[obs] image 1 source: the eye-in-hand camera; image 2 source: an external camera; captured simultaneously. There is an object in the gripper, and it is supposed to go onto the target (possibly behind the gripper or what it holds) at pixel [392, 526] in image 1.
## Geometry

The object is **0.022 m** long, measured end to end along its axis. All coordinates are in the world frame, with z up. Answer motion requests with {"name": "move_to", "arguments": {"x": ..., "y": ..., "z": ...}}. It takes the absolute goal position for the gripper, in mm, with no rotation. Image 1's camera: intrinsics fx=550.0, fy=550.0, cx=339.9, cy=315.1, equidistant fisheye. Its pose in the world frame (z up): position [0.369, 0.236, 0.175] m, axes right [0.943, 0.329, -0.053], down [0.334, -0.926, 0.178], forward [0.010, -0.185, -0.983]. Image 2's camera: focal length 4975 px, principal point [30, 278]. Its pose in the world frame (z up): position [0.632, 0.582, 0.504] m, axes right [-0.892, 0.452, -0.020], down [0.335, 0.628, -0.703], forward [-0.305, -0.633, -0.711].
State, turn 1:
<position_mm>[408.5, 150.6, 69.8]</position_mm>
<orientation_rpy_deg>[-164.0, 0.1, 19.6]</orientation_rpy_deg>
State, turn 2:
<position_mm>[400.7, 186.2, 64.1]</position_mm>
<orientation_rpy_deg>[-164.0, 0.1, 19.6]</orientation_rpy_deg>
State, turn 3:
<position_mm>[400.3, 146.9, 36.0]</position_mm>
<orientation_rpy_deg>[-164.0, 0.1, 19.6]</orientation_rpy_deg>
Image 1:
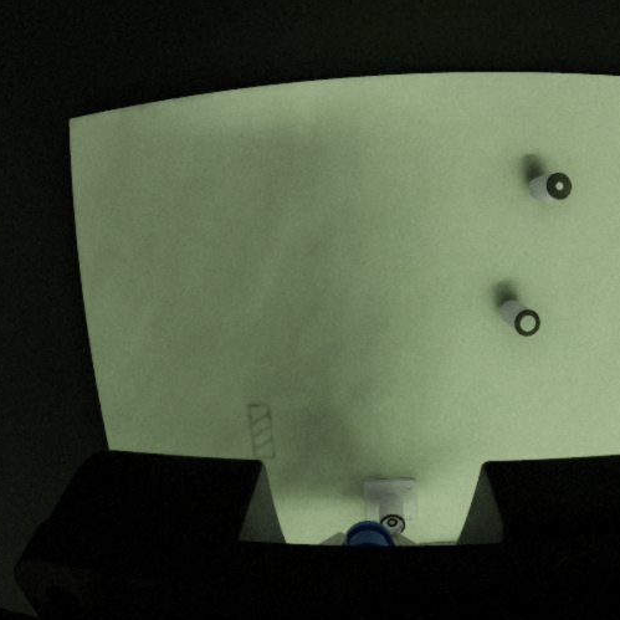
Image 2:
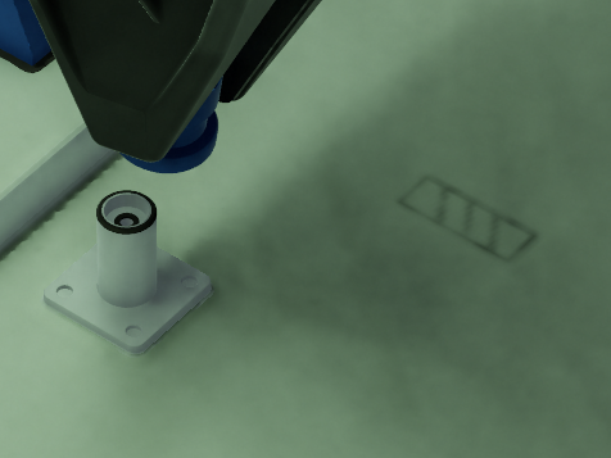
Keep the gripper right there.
{"name": "move_to", "arguments": {"x": 400.3, "y": 146.9, "z": 36.0}}
